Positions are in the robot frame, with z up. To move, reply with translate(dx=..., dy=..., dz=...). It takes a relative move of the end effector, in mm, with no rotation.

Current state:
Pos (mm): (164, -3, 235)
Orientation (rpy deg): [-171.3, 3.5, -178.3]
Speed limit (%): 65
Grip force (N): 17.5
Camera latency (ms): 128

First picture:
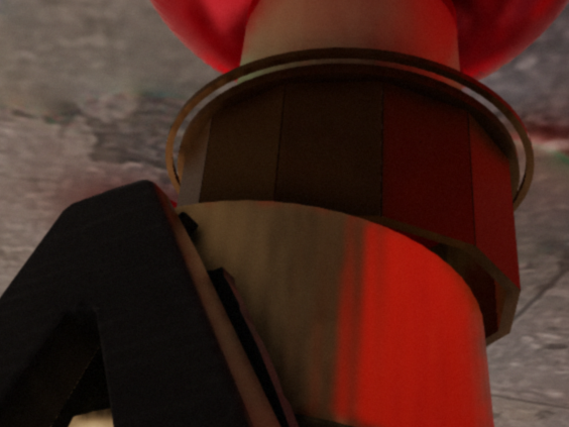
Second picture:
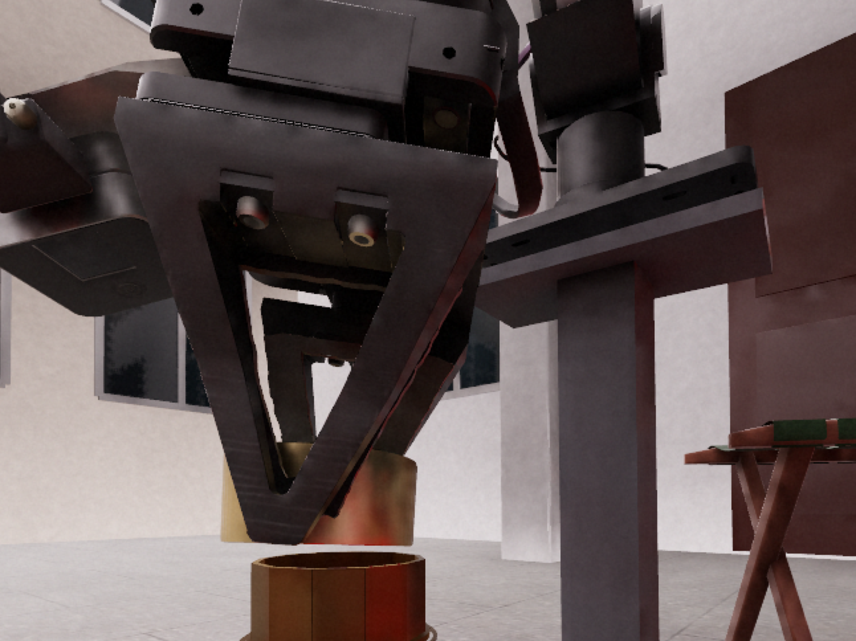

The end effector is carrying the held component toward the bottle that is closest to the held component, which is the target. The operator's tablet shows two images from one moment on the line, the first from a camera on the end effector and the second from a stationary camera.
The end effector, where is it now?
(164, -3, 235)
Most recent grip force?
17.5 N
